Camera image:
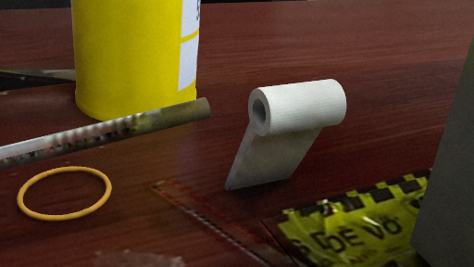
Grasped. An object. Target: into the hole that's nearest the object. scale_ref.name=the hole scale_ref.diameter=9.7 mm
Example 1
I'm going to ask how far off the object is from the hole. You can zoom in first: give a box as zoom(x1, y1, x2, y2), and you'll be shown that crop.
zoom(110, 20, 310, 220)
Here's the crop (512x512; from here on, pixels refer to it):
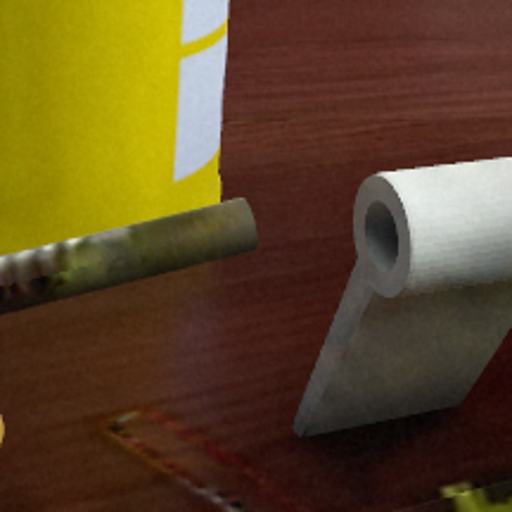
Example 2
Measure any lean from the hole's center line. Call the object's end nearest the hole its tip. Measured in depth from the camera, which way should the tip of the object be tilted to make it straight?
Away from the camera
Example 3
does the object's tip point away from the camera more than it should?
no
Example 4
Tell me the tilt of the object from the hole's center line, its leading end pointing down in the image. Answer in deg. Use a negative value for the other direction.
-6
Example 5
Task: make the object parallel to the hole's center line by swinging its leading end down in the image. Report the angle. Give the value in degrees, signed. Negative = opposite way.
6
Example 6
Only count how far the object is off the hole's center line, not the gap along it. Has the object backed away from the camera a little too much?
Yes
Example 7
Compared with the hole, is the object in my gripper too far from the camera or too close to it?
It's too far from the camera.
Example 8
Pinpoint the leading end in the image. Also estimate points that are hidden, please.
(248, 224)
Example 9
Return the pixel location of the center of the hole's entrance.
(381, 236)
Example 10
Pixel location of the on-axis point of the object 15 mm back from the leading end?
(141, 251)
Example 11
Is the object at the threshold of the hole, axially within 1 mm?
no
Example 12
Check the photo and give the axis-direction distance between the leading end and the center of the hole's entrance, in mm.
15.8
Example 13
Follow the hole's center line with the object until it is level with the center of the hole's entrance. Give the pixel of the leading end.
(353, 210)
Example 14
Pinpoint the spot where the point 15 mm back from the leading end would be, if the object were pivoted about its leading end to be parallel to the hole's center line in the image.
(142, 238)
